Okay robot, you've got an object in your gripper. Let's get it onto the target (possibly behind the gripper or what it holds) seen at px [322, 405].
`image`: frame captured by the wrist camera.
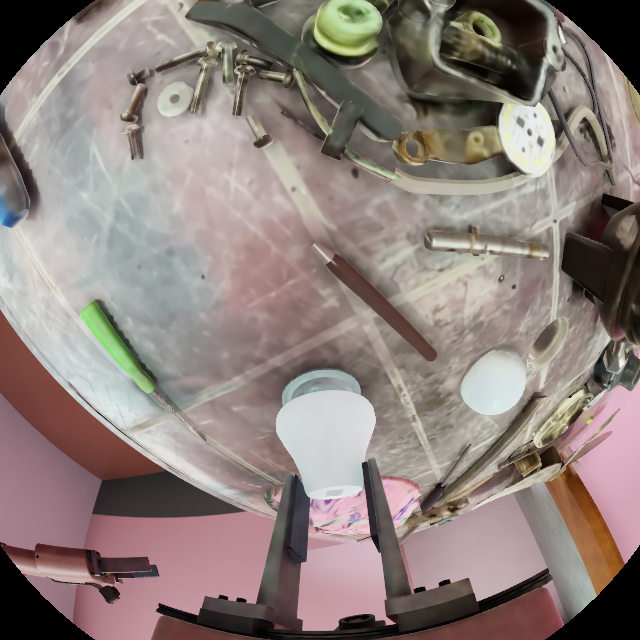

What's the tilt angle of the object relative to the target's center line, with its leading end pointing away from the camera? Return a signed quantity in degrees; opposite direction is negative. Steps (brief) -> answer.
If it were straight, the object would be seen about 53° from end-on
It's seen about 60° from end-on
Its tail end leans 60 - 53 = 7° farther from the camera, so its leading end points closer to the camera
Final answer: -7
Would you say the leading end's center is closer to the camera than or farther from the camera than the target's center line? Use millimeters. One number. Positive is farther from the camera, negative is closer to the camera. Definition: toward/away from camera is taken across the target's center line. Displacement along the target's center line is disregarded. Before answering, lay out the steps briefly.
Leading end at [325, 417], target at [322, 405]
Gap along the axis ≈ 9.9 mm
Pushed straight on, it lands at [323, 405]
Its miss has a component of 0.0 px farther from the camera
Scale that way ≈ 1.01 px/mm
Offset = 0.0 / 1.01 = 0.0 mm
Final answer: 0.0
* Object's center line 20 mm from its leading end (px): [329, 447]
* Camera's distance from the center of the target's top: 17.0 cm
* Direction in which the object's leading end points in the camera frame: [-0.10, -0.63, 0.77]
